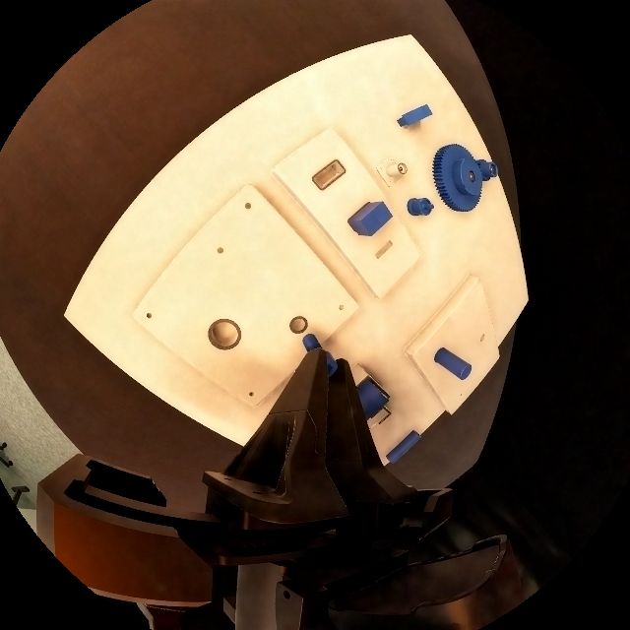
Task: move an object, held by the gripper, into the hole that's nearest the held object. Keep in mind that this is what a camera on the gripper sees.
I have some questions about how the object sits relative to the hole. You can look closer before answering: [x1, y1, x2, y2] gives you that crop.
[260, 280, 360, 380]
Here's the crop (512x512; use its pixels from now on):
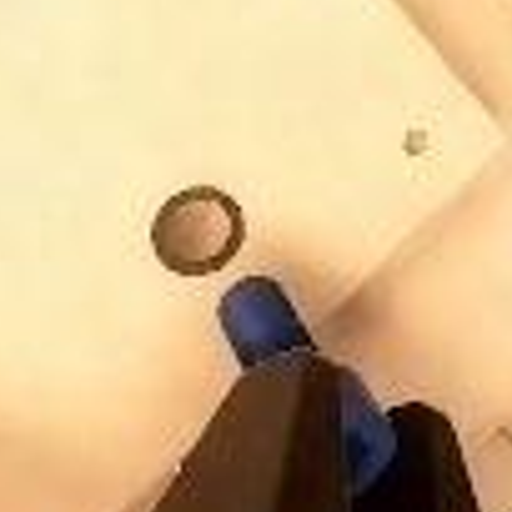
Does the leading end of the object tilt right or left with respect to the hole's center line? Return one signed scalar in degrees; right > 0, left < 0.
-1
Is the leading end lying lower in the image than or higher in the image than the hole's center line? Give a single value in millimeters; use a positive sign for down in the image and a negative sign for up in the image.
0
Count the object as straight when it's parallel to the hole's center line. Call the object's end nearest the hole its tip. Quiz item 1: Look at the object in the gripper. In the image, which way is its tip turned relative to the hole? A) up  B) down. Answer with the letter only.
A
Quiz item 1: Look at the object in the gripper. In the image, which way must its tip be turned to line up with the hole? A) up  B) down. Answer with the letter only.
B
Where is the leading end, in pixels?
(249, 304)
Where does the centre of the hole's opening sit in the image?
(198, 232)
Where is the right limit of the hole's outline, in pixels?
(231, 228)
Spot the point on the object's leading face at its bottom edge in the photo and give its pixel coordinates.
(248, 333)
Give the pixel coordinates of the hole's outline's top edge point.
(197, 200)
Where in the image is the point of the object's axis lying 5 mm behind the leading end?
(263, 329)
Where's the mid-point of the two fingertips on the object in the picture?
(329, 386)
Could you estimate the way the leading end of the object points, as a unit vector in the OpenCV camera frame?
[-0.32, -0.48, 0.82]
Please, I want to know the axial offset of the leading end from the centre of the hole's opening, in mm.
23 mm
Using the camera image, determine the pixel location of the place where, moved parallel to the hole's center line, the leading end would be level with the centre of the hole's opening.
(199, 229)
